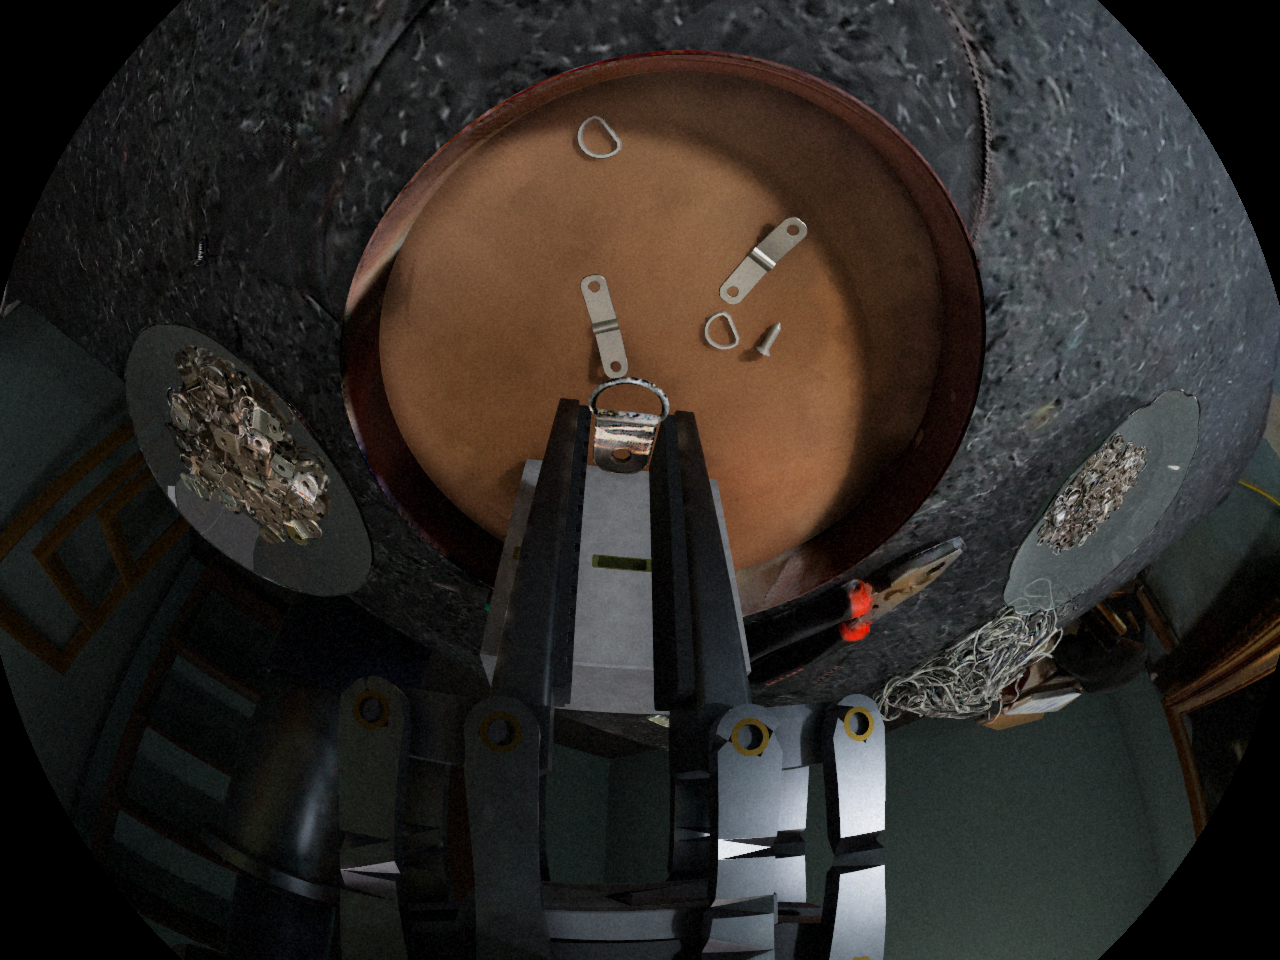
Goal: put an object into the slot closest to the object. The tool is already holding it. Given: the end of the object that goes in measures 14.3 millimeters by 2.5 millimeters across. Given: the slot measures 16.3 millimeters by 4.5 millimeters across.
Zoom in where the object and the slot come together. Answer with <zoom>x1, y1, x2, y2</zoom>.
<zoom>410, 310, 750, 650</zoom>
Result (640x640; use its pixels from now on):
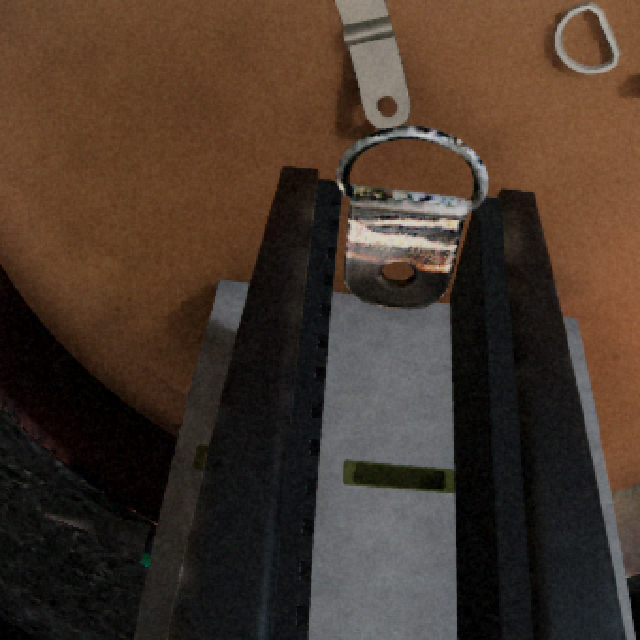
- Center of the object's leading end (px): (392, 306)
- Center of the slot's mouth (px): (399, 476)
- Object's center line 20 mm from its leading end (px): (409, 197)
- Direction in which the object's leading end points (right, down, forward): [-0.14, 0.66, 0.74]
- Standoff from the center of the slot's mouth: 41.8 mm
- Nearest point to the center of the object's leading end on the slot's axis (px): (434, 295)
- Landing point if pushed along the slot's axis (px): (365, 488)
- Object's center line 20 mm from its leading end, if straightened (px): (411, 185)
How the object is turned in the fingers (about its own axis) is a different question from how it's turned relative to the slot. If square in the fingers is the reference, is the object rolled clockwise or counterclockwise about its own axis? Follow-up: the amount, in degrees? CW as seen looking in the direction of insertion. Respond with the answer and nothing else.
2° clockwise
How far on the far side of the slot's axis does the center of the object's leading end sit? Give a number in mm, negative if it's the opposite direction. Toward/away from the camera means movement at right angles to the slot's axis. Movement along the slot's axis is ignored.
-3.9
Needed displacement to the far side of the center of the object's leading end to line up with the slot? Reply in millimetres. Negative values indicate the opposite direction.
3.9
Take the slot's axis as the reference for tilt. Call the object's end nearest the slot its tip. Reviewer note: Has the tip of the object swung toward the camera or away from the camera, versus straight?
The tip has swung 7° away from the camera.
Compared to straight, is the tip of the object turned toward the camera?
No
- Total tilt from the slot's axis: 7°
